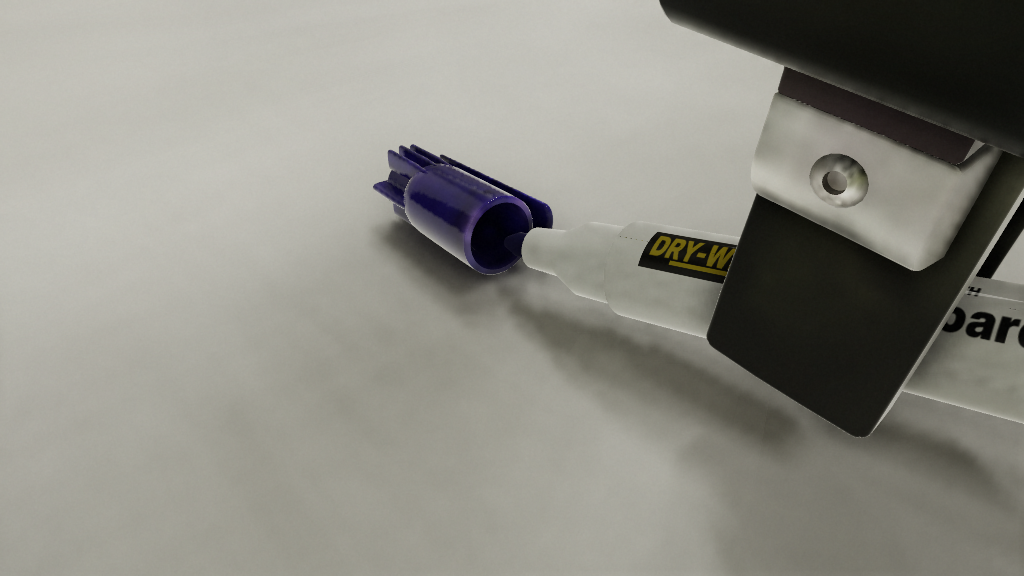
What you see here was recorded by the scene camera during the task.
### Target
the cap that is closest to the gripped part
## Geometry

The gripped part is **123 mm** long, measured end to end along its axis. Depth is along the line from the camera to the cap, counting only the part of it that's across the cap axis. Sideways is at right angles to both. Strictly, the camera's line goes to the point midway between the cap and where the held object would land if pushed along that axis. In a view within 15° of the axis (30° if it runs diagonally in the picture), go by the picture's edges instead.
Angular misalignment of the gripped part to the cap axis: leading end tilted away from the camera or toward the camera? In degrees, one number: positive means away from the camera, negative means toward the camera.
-3
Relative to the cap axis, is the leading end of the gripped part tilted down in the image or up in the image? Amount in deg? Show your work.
Leading end at [505, 241]
50 mm back along its center line: [762, 296]
If it were straight, that would be at [720, 367]
The difference has a component of 82.9 px up in the image
At about 7.4 px/mm, that's 82.9 / 7.4 = 11.2 mm
Its back end leans asin(11.2 / 50) = 13° that way, so its leading end points down in the image
=> 13° down
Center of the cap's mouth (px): [500, 236]
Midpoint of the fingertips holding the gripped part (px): [832, 337]
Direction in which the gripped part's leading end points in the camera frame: [-0.71, -0.19, 0.68]
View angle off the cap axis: 41°
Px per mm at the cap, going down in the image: 5.4
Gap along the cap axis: 2.3 mm
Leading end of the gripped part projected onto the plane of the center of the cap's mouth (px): [498, 237]
